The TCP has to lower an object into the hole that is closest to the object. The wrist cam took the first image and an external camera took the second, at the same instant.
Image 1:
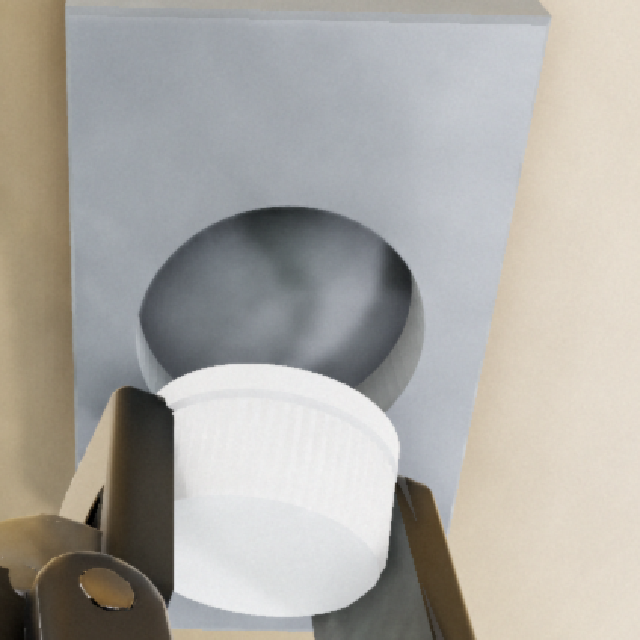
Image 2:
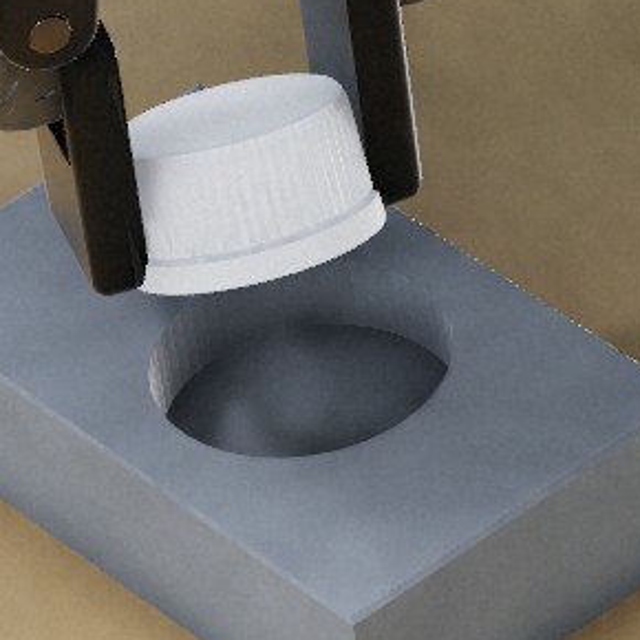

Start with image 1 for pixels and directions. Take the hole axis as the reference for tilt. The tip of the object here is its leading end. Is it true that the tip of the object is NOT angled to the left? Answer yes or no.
yes
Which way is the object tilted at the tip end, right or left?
Right
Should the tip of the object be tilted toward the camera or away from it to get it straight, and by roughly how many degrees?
Away from the camera, 20°
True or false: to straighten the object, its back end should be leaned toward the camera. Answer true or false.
true
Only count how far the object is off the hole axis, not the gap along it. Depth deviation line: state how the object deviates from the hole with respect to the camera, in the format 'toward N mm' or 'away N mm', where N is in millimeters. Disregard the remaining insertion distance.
away 6.9 mm
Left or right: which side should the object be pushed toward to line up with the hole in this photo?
right
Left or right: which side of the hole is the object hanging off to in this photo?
left
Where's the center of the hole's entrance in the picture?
(279, 339)
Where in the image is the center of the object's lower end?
(270, 440)
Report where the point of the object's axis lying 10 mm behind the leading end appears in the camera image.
(259, 510)
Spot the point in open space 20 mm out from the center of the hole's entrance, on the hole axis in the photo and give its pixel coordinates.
(293, 428)
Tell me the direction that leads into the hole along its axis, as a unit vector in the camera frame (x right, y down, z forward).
[0.00, -0.58, 0.81]
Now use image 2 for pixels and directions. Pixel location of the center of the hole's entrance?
(300, 357)
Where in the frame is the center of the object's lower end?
(258, 249)
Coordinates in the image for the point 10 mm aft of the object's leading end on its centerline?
(237, 169)
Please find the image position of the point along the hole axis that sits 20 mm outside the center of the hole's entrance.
(278, 227)
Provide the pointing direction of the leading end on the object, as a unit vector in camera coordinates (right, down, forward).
[0.25, 0.93, 0.28]
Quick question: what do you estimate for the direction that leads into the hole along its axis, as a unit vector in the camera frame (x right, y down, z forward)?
[0.16, 0.75, 0.64]
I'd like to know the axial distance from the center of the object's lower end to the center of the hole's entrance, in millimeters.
11.7
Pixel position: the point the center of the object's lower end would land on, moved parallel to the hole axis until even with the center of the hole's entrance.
(271, 324)
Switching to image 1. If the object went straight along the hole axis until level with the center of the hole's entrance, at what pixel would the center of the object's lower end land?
(263, 388)
